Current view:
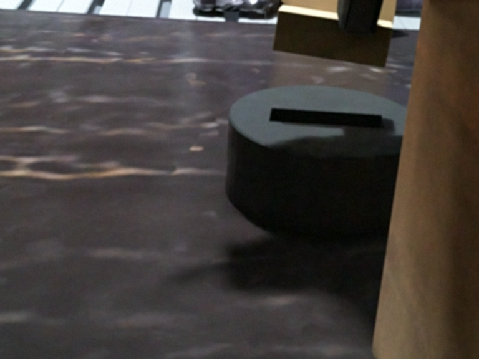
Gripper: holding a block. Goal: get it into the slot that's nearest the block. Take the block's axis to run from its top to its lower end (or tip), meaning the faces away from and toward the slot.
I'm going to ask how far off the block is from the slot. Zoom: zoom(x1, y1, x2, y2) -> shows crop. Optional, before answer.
zoom(190, 0, 440, 250)
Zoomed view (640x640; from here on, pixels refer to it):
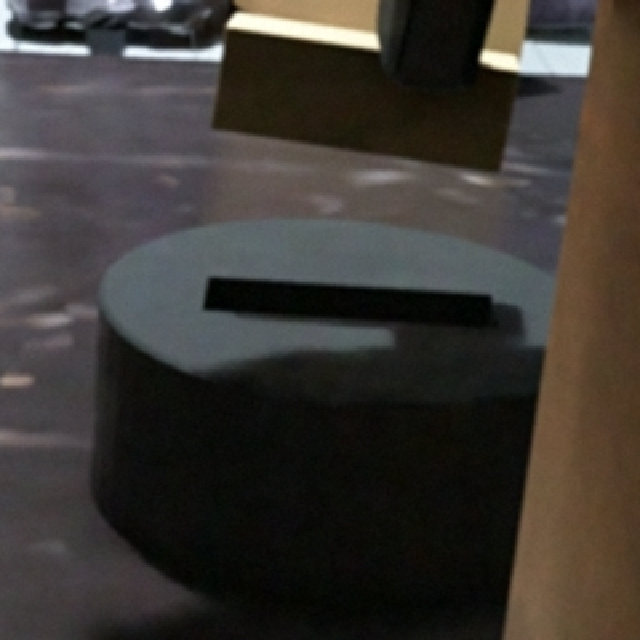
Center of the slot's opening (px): (349, 302)
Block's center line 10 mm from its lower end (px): (368, 74)
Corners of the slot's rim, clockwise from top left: (202, 275), (491, 294), (502, 329), (201, 310)
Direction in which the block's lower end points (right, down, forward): [-0.14, 0.93, 0.34]
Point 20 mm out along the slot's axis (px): (363, 172)
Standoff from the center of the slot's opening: 23.1 mm
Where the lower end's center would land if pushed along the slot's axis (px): (340, 292)
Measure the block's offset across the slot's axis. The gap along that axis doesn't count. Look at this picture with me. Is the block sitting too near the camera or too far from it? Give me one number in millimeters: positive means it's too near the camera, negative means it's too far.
-3.5 mm
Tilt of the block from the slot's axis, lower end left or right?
Left
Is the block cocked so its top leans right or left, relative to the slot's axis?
Right
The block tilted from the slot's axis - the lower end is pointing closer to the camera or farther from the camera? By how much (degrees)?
Closer, 6°
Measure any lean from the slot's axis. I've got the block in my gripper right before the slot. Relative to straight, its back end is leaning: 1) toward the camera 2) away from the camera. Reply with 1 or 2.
2
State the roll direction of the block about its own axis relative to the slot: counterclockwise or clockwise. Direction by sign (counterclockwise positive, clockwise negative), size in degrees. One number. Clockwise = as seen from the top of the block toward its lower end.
-3
